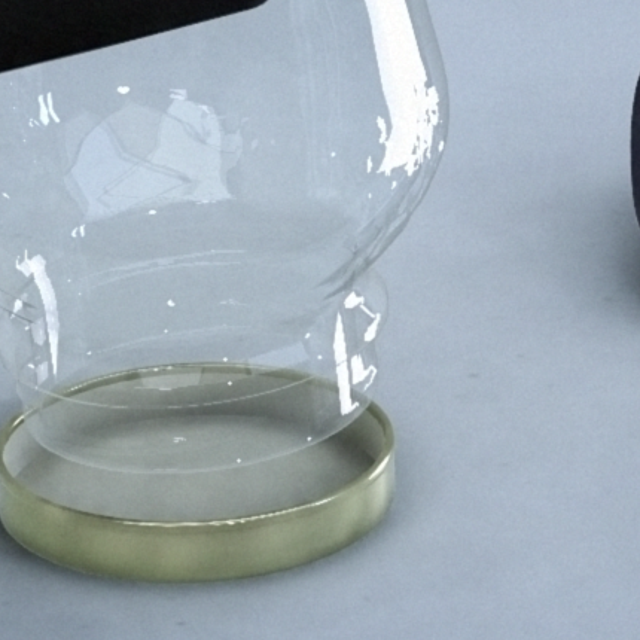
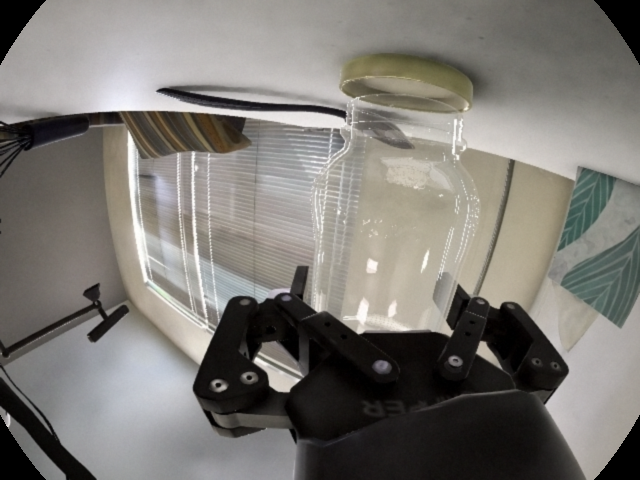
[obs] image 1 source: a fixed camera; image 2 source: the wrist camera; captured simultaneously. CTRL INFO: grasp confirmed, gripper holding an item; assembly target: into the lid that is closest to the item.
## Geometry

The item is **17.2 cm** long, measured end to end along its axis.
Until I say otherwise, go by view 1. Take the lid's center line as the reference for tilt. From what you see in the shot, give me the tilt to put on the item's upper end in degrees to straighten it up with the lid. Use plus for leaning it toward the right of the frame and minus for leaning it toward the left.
3.7°
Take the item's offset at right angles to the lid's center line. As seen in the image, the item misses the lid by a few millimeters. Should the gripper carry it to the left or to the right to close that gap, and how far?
To the left, 1.6 mm
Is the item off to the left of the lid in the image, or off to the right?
It's off to the right.
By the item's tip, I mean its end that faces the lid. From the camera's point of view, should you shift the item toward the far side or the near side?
The near side
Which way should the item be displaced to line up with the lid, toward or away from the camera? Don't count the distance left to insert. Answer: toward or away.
toward
